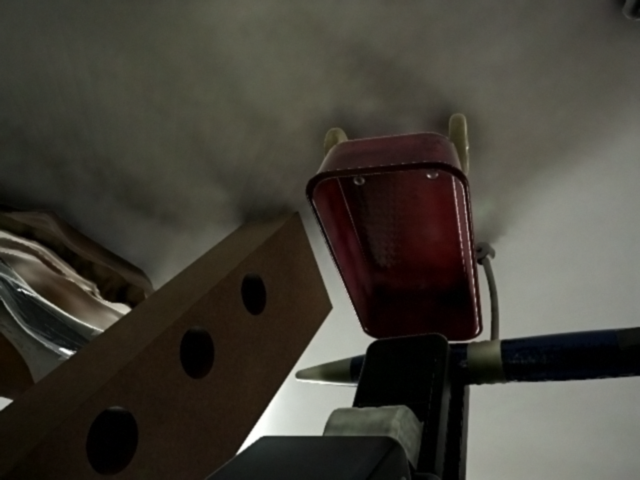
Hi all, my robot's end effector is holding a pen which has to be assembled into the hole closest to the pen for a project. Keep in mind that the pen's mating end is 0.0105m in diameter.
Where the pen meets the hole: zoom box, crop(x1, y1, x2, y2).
crop(110, 230, 360, 480)
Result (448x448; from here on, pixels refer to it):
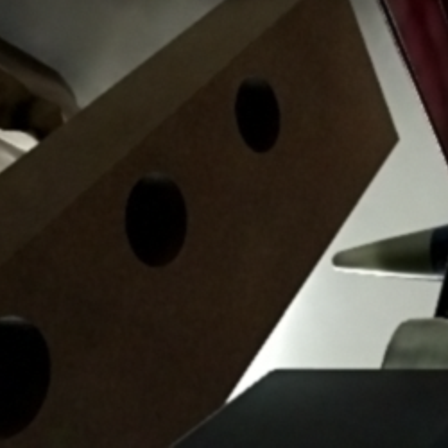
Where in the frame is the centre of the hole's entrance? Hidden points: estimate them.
(157, 219)
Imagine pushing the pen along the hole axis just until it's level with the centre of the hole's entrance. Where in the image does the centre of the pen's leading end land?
(188, 271)
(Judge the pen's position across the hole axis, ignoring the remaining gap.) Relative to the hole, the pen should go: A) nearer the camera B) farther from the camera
A
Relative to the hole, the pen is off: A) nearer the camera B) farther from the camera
B
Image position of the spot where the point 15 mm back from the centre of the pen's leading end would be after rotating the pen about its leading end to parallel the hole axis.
(418, 255)
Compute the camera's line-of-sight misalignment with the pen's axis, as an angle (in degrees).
60°
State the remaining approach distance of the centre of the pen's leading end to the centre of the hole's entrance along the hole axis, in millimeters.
30 mm
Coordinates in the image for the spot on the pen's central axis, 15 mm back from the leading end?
(418, 255)
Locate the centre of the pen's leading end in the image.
(335, 261)
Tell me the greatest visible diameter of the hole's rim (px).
95 px
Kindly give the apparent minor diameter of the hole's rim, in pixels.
62 px
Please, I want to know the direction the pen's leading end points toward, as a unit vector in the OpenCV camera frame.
[-0.88, 0.17, 0.44]
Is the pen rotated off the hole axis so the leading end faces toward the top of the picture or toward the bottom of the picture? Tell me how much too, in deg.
0°
